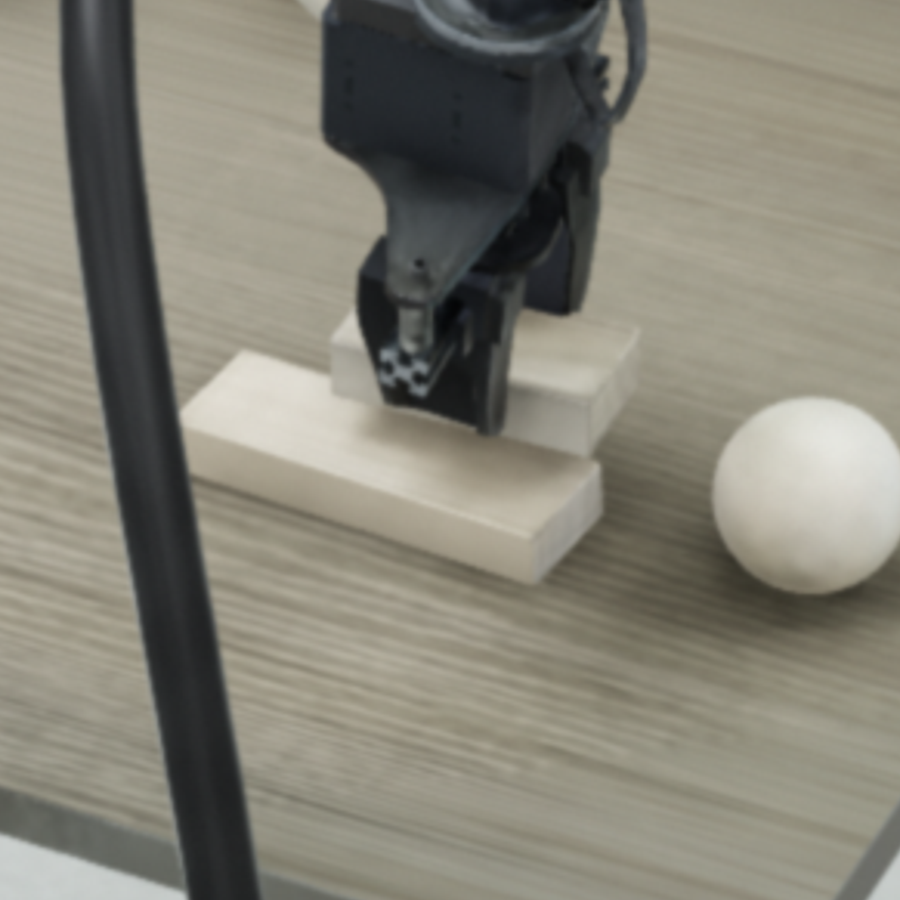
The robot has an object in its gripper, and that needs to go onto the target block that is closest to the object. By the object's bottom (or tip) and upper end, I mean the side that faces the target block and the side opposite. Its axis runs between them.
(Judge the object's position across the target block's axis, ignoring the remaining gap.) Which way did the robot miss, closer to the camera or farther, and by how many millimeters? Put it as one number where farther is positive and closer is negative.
+4.6 mm
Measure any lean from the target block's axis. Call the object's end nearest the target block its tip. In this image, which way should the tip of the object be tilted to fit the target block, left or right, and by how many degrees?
Right, 2 degrees
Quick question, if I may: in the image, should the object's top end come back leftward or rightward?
It should come back 2° leftward.
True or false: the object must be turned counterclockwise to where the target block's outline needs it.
False
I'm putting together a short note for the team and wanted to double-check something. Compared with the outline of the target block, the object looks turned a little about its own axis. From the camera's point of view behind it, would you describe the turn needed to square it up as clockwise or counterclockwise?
Clockwise
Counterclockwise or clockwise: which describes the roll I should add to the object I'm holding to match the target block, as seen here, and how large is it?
Clockwise, 8°.
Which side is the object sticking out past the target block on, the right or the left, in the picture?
right
